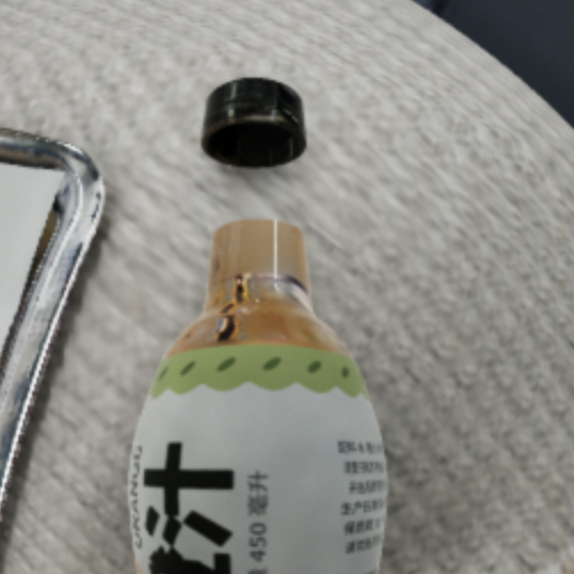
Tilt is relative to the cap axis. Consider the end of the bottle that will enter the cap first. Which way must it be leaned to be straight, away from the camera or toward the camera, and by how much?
Toward the camera, 4°
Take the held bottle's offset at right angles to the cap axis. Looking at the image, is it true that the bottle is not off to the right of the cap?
No
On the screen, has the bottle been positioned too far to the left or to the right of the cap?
It has been positioned too far to the right.
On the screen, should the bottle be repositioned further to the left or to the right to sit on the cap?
It should be repositioned further to the left.
